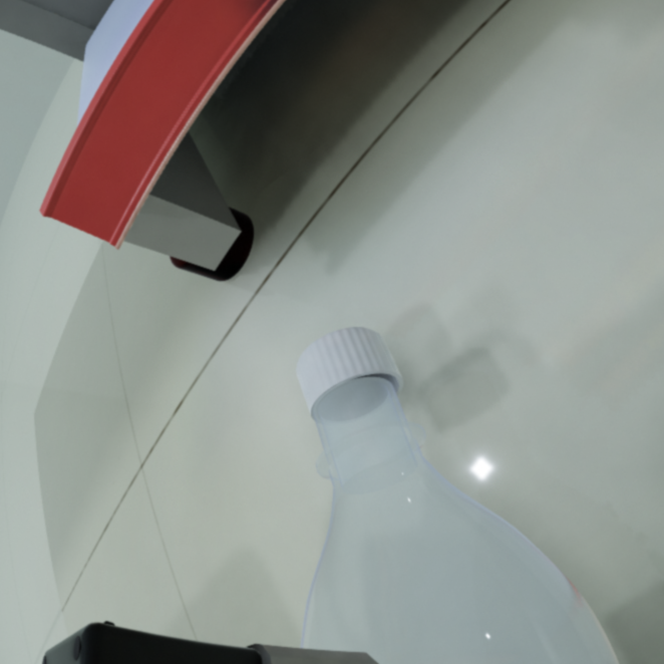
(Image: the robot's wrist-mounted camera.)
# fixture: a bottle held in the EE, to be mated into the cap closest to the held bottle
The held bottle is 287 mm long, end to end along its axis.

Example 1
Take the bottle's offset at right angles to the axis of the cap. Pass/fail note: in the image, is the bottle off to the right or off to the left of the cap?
Off to the left
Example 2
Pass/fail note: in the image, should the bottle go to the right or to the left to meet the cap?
To the right
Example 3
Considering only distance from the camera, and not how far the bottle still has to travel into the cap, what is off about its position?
It is too close to the camera
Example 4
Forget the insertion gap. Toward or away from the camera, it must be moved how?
Away from the camera
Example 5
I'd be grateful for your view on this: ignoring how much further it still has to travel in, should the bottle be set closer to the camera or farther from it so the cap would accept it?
farther
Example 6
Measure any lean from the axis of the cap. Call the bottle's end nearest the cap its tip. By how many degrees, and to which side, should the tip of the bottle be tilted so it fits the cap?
2° to the left
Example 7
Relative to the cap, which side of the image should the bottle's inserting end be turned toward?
Left
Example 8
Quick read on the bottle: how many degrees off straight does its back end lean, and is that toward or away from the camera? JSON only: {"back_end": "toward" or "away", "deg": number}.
{"back_end": "toward", "deg": 3}
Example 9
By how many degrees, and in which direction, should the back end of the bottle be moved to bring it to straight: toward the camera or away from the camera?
3°, away from the camera
